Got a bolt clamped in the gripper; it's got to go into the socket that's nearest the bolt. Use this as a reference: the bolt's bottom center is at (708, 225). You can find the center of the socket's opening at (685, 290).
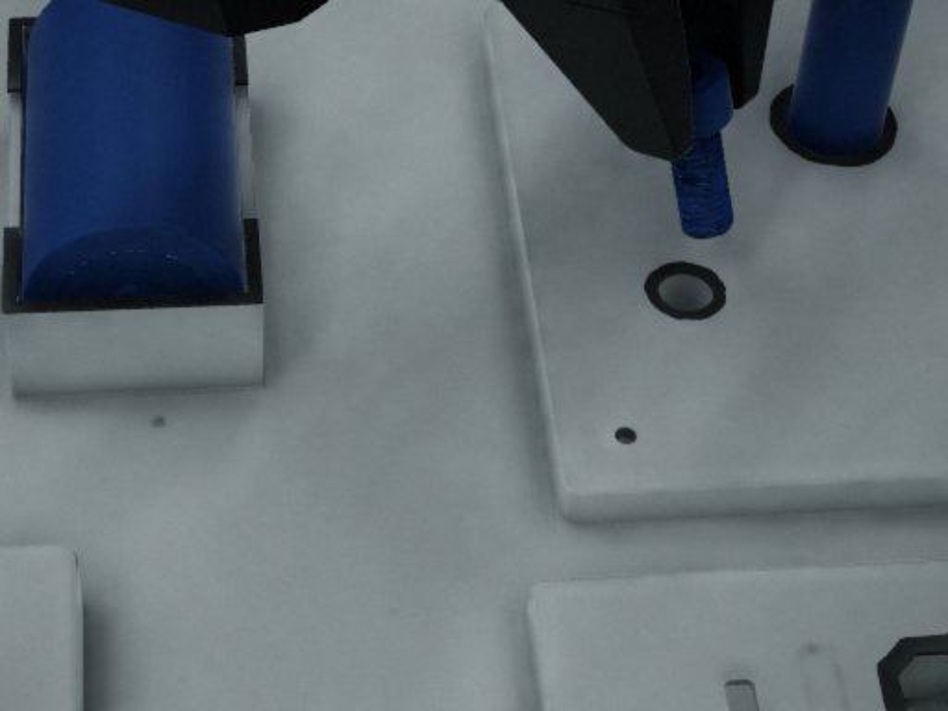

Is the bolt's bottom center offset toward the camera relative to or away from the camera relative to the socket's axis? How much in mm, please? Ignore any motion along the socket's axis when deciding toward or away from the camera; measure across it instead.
4.3 mm away
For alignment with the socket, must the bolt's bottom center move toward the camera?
yes
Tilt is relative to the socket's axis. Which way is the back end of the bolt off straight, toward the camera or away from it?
Away from the camera, by 7.9°.
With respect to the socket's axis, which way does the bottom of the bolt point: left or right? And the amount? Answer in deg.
15.6 degrees right
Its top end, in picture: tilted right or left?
left
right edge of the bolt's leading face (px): (734, 224)
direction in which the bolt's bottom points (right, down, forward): [0.18, 0.77, 0.61]
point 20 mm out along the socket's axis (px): (702, 202)
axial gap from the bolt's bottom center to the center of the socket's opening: 11.0 mm
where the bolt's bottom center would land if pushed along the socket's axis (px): (698, 273)
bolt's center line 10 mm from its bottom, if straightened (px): (716, 180)
